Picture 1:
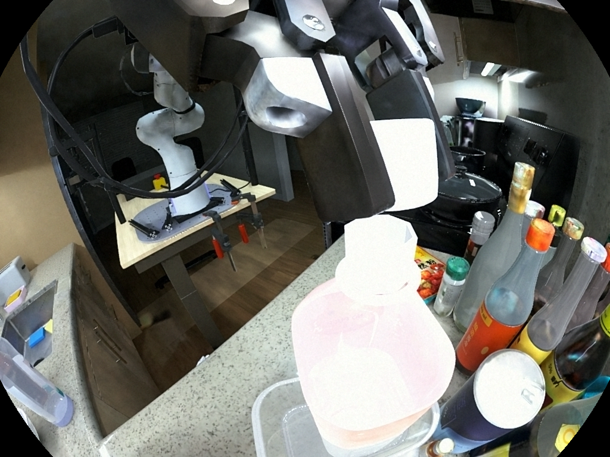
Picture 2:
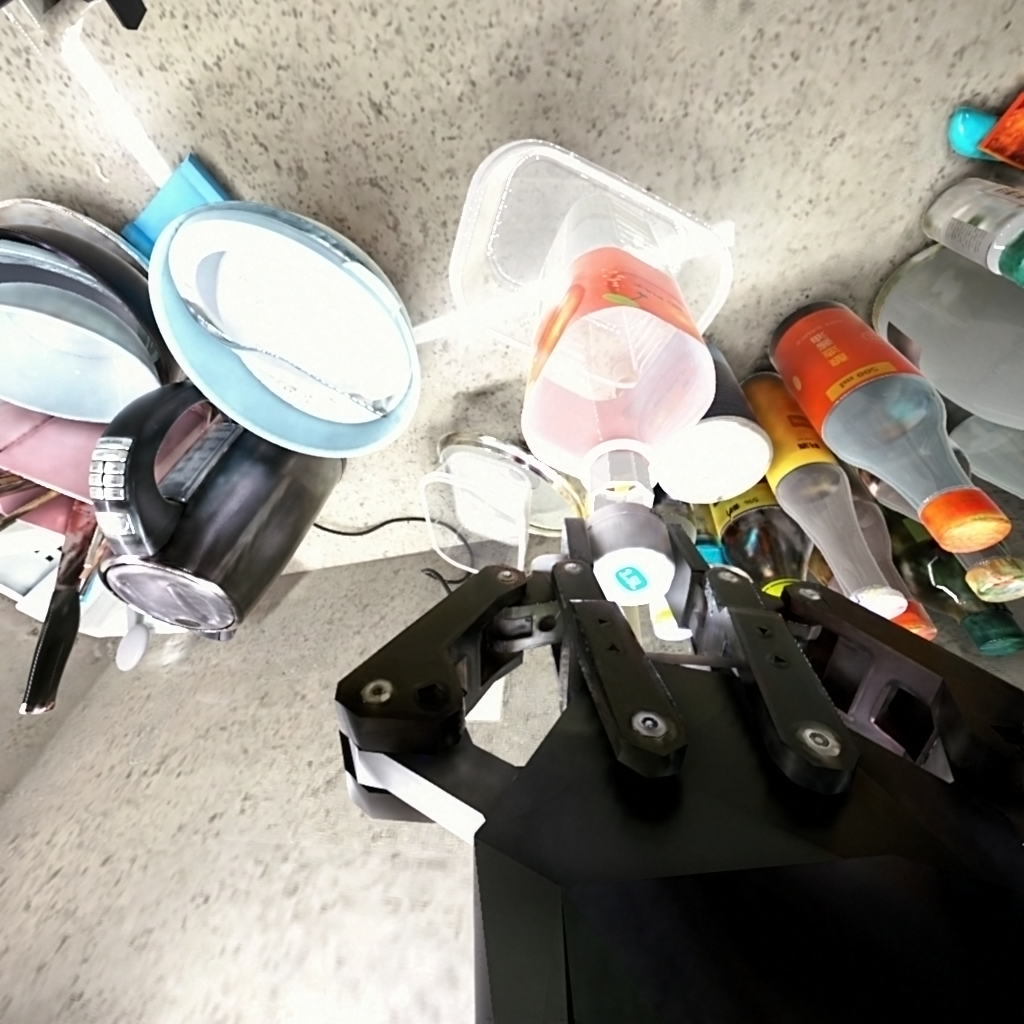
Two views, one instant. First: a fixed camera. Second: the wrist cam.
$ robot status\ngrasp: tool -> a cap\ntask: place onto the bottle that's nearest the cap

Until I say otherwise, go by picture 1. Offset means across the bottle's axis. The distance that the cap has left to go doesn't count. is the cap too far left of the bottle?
no

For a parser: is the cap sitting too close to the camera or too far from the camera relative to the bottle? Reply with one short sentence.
It is too close to the camera.

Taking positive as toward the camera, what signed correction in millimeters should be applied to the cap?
-0.8 mm

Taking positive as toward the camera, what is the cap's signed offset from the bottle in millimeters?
+0.8 mm

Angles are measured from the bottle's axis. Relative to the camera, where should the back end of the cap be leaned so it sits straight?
Toward the camera

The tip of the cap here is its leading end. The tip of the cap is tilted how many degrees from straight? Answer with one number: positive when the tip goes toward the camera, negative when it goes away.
+5°

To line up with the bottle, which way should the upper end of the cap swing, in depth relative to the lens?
Toward the lens

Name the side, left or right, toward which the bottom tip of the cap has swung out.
right

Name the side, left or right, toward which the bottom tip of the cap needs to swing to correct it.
left

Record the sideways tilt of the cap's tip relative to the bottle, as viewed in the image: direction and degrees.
Right, 3°
